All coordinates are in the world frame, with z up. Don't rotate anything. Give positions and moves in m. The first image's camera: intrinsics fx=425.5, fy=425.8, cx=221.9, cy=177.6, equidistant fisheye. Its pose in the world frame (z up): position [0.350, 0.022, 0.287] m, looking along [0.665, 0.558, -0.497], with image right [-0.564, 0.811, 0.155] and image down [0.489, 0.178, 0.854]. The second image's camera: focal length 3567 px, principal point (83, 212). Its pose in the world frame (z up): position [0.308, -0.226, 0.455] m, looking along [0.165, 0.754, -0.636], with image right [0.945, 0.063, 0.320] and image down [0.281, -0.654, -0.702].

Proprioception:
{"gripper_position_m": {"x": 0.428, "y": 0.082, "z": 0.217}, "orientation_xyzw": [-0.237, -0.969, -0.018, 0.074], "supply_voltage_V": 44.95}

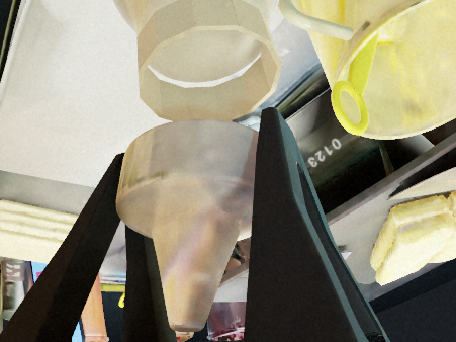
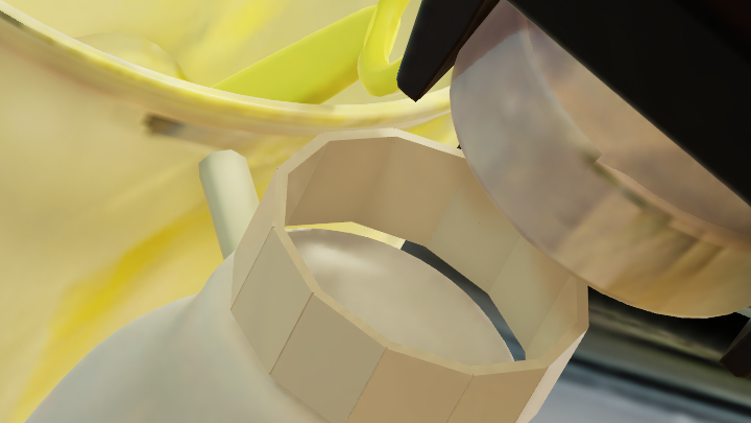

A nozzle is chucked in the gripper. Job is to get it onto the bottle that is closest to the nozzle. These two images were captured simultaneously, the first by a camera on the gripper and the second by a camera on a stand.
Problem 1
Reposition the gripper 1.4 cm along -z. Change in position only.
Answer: {"x": 0.000, "y": 0.000, "z": -0.014}
